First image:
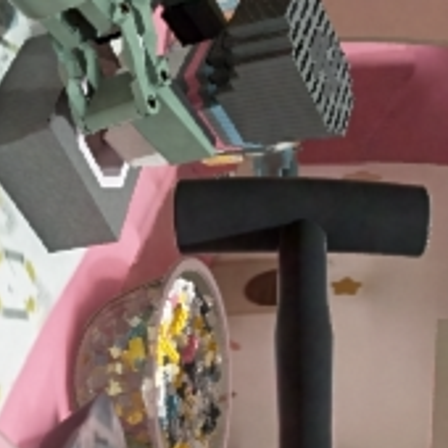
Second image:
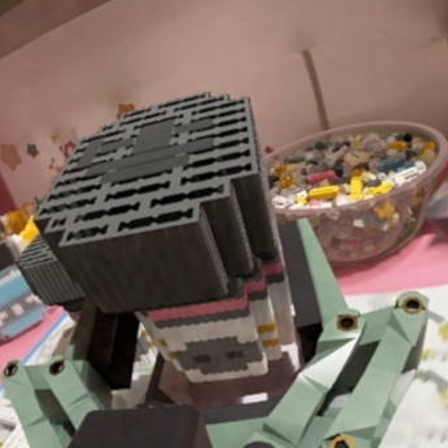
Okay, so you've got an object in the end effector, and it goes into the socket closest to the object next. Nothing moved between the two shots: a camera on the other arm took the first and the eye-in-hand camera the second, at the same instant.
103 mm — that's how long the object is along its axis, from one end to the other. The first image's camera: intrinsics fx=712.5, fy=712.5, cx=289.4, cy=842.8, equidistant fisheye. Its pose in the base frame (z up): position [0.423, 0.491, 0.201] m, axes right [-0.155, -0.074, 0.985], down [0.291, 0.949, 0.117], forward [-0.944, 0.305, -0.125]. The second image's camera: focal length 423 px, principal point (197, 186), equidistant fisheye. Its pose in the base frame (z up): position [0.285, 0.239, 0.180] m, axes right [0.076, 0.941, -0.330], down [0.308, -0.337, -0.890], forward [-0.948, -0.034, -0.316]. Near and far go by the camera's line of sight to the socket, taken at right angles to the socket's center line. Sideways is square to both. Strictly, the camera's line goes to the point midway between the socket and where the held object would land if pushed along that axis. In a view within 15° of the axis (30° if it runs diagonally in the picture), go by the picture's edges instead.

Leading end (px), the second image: (229, 332)
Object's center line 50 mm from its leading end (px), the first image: (222, 95)
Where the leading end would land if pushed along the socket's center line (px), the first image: (109, 122)
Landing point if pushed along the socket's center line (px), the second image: (237, 350)
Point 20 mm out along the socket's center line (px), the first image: (146, 115)
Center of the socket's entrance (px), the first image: (108, 122)
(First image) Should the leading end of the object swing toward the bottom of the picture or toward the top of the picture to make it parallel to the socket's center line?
Up
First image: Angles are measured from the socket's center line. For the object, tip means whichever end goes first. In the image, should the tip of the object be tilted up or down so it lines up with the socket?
up
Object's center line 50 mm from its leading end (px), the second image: (200, 256)
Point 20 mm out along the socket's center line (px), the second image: (225, 321)
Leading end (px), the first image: (132, 118)
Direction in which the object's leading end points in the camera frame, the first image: [-0.92, -0.21, 0.32]
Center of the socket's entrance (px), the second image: (238, 351)
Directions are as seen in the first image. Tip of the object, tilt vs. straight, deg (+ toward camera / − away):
-11°
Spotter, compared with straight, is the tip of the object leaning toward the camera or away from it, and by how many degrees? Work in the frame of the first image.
Away from the camera, 11°
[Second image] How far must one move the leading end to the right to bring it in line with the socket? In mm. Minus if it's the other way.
+0.2
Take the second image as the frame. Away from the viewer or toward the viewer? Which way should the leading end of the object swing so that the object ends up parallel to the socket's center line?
Toward
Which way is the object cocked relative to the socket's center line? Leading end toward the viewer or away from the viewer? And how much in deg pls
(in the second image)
Away, 13°
